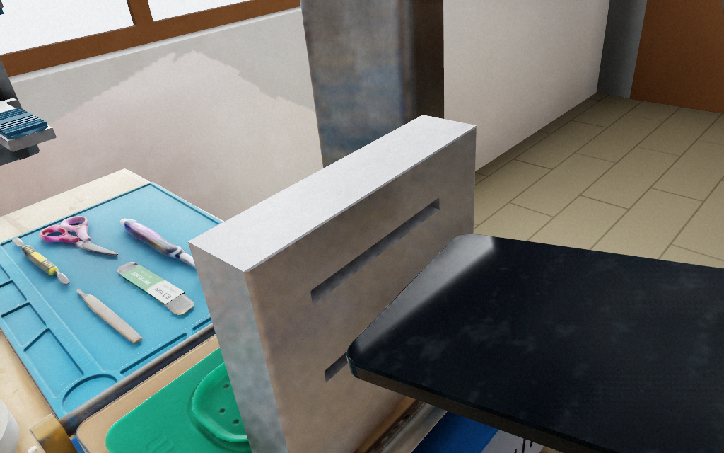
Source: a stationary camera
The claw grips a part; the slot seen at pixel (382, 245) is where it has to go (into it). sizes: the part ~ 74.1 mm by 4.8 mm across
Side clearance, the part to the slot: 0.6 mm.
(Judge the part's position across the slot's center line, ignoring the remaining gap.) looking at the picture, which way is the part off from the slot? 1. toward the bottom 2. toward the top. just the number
1
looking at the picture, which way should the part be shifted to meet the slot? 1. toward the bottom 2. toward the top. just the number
2
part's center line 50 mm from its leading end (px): (570, 327)
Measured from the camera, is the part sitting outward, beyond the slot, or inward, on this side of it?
Inward
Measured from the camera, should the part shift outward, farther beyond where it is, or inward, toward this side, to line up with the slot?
Outward
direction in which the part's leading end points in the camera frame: [-0.80, -0.12, 0.59]
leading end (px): (407, 291)
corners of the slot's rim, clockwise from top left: (310, 291), (439, 197), (439, 209), (312, 305)
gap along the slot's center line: 26.6 mm
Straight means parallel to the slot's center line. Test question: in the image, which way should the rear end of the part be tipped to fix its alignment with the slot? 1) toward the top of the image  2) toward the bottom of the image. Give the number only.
2
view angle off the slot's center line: 57 deg
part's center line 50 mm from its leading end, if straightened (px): (562, 359)
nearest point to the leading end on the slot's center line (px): (443, 268)
